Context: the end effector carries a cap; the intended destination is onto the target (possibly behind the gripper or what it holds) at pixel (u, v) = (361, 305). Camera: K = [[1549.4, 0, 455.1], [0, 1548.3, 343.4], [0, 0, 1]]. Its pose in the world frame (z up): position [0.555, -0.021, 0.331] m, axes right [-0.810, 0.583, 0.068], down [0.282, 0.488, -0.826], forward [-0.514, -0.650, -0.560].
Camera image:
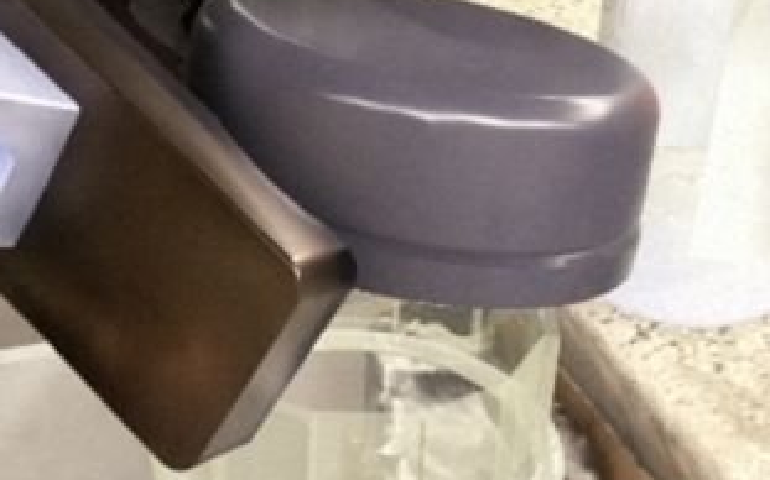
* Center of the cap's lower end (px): (401, 214)
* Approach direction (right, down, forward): [-0.07, 0.83, 0.56]
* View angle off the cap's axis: 71.1°
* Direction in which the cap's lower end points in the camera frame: [-0.19, 0.90, 0.39]
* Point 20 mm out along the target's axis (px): (369, 97)
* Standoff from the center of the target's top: 8 mm
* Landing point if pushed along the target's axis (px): (397, 293)
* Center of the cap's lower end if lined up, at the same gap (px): (364, 226)
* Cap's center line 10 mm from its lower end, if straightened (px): (407, 108)
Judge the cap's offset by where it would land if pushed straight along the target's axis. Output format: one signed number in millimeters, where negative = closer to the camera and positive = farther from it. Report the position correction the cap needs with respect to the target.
-2
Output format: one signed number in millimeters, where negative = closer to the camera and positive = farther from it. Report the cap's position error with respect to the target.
2
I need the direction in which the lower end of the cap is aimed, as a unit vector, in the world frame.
[0.20, 0.07, -0.98]
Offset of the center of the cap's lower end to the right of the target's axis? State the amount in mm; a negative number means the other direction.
3
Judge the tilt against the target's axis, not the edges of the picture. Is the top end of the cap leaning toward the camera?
No
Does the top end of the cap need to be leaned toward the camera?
Yes
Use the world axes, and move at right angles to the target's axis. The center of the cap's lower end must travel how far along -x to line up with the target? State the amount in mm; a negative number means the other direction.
-4
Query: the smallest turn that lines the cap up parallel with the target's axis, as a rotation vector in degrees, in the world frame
[-4, 12, 0]
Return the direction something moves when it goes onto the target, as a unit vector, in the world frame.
[0.00, 0.00, -1.00]
